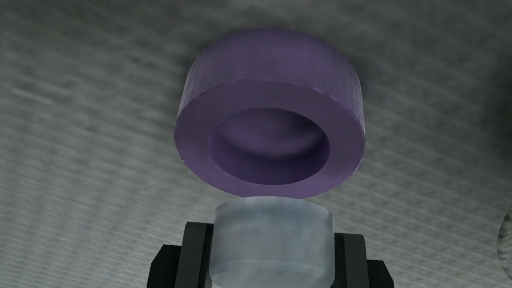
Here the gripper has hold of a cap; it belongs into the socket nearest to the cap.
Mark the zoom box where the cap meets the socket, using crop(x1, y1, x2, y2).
crop(160, 18, 430, 288)
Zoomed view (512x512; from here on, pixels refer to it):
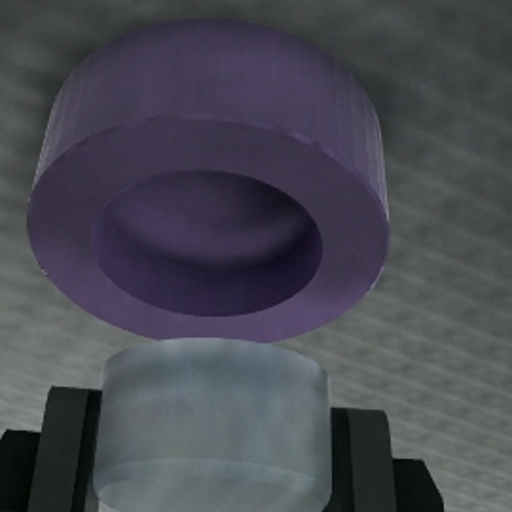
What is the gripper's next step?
Tilt the cap's back end 11° toward the camera, pivoting on its leading end. Move the cap 2.7 mm left and 2.0 mm toward the camera. Then push it straight in.
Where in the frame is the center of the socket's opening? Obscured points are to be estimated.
[205, 250]
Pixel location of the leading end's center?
[215, 380]
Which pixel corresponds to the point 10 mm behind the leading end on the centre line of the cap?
[212, 452]
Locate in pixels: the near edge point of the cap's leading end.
[219, 338]
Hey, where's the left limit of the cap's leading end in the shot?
[101, 374]
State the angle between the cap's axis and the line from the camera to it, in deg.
71
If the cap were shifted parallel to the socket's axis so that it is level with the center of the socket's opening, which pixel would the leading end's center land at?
[222, 259]
